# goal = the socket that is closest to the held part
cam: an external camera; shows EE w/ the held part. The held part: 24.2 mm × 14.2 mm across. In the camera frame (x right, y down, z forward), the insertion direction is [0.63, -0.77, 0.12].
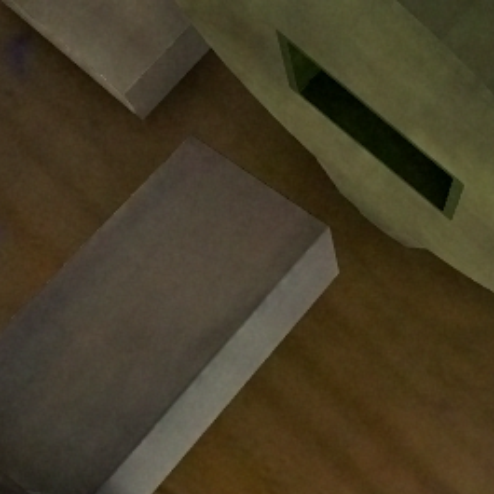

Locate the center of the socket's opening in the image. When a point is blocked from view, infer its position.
(370, 132)
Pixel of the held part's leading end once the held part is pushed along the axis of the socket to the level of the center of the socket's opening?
(348, 113)
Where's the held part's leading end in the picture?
(268, 205)
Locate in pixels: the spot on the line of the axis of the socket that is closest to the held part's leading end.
(291, 224)
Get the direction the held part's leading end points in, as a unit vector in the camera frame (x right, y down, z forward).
[0.58, -0.76, 0.30]
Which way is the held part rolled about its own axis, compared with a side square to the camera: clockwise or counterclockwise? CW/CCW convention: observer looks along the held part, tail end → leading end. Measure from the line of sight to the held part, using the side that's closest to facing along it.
counterclockwise
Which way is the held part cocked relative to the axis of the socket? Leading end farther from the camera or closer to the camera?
farther
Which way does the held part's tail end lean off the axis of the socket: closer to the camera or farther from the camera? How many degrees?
closer, 11°
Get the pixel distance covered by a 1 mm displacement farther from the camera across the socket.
1.7
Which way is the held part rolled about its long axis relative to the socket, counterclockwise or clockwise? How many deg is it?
counterclockwise, 12°
